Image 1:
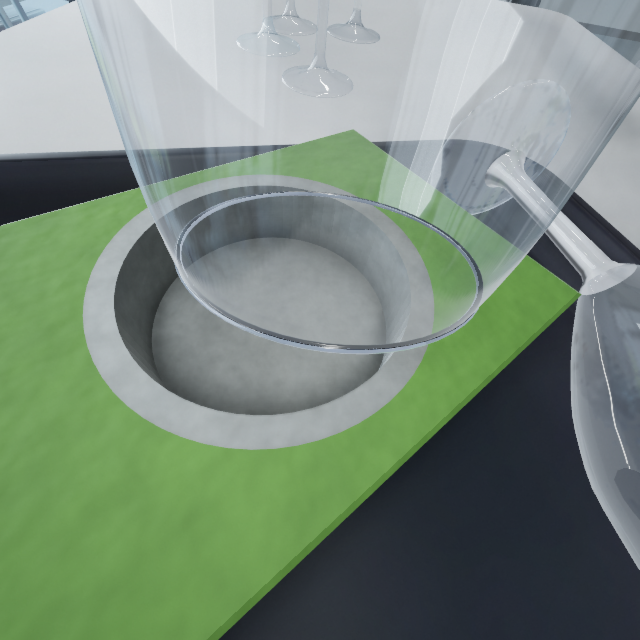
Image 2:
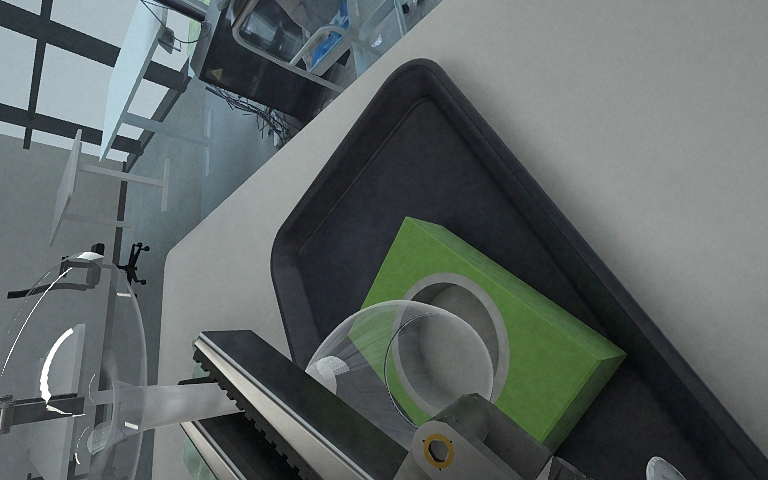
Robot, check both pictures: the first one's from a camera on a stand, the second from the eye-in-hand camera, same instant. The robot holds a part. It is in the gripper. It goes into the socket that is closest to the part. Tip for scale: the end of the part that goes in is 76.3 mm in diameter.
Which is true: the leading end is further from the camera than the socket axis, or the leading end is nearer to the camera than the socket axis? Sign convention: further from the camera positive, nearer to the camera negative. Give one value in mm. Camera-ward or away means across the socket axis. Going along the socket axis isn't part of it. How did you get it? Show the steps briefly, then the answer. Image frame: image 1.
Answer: Image 1: leading end at [331, 247], socket at [272, 270]
Image 2: leading end at [435, 371], socket at [442, 344]
Let g be the gap along the axis, d the offset away from image 1's camera, and s the offset to the right in image 1
s ≈ 15.3 mm
In image 1 it looks 5.3 mm out along the axis: 0.66 g + 0.74 d - 0.1 s = 5.3
In image 2 it looks 6.2 mm out along the axis: 0.61 g - 0.78 d - 0.13 s = 6.2
Solving: g = 11.8 mm, d = -1.3 mm
Final answer: -1.3
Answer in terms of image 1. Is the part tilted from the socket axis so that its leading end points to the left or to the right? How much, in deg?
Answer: 0 degrees
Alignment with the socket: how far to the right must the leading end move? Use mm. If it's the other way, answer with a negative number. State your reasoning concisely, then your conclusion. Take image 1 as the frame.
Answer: Leading end at [331, 247], socket at [272, 270]
Gap along the axis ≈ 11.9 mm
Pushed straight in, it lands at [326, 278]
Its miss has a component of 54.5 px to the right
Scale that way ≈ 3.55 px/mm
Offset = 54.5 / 3.55 = 15.4 mm
Final answer: -15.4
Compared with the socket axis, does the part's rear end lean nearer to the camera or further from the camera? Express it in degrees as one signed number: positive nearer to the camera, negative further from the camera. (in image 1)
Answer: -16
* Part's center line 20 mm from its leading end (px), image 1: [344, 157]
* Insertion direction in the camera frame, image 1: [-0.10, 0.53, 0.84]
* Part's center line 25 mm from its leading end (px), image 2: [417, 373]
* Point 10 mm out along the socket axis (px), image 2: [432, 345]
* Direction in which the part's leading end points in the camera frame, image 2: [0.51, 0.23, 0.83]
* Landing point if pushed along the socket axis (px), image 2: [447, 369]
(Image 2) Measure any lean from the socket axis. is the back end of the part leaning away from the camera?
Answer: no
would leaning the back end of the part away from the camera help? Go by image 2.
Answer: yes
